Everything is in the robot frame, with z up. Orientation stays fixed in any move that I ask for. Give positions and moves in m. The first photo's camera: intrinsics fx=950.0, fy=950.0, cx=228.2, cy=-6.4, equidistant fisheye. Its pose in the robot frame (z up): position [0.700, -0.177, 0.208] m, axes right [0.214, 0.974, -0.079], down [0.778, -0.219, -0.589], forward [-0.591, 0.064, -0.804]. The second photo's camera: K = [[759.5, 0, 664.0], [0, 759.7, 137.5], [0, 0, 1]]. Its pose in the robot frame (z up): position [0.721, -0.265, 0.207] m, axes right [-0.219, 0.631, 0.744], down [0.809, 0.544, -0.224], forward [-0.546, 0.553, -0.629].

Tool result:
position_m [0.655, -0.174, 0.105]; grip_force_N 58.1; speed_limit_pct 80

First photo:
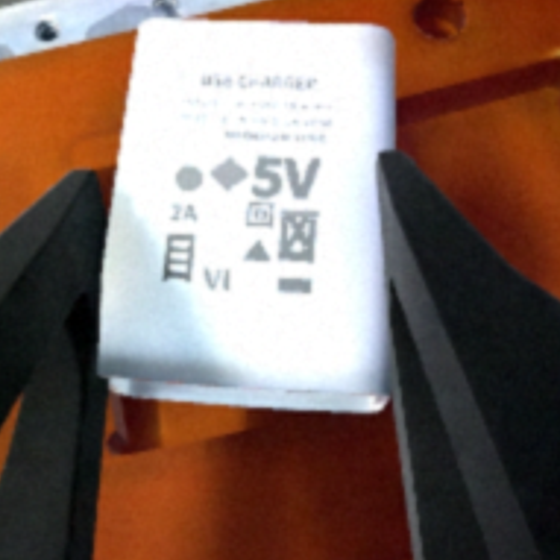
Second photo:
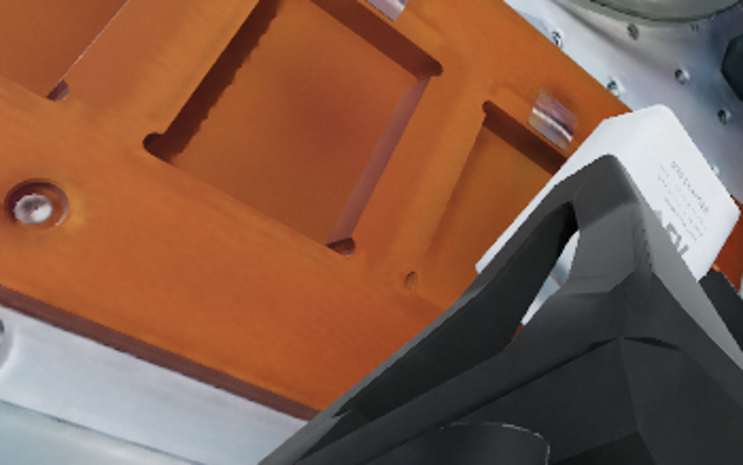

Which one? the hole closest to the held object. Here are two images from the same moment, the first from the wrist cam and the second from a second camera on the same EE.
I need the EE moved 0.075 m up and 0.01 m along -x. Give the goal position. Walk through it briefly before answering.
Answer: Now at [0.655, -0.174, 0.105]
Move by [-0.010, 0.000, 0.075]
x: 0.655 - 0.010 = 0.645
y: -0.174 + 0.000 = -0.174
z: 0.105 + 0.075 = 0.180
Answer: [0.645, -0.174, 0.180]
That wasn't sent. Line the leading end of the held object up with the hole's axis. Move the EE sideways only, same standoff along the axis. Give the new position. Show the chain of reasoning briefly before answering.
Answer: Now at [0.655, -0.174, 0.105]
Move by [-0.001, -0.009, 0.000]
x: 0.655 - 0.001 = 0.654
y: -0.174 - 0.009 = -0.183
z: 0.105 + 0.000 = 0.105
Answer: [0.654, -0.183, 0.105]
